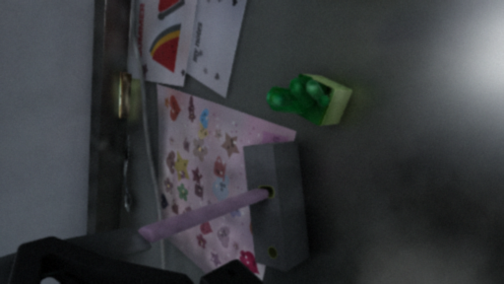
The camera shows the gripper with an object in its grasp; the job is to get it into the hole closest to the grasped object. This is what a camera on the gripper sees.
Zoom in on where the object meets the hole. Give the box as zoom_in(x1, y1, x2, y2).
zoom_in(200, 140, 300, 240)
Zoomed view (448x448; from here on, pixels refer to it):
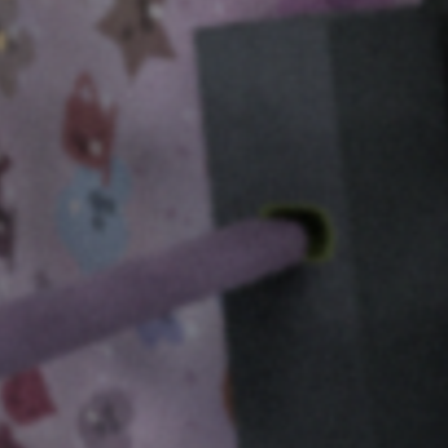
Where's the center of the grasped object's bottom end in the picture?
(281, 237)
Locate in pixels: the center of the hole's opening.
(295, 232)
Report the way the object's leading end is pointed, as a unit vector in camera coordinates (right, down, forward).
[0.63, -0.09, 0.77]
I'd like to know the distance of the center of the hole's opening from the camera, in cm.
26.0 cm
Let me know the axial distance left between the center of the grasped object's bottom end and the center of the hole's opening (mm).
1.9
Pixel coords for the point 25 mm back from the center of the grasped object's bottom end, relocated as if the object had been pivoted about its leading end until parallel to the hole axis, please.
(182, 268)
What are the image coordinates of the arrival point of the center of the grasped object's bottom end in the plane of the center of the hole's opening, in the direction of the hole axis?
(288, 235)
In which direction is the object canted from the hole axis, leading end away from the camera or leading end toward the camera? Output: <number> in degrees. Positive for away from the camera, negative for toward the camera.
5
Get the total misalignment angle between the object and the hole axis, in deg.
5
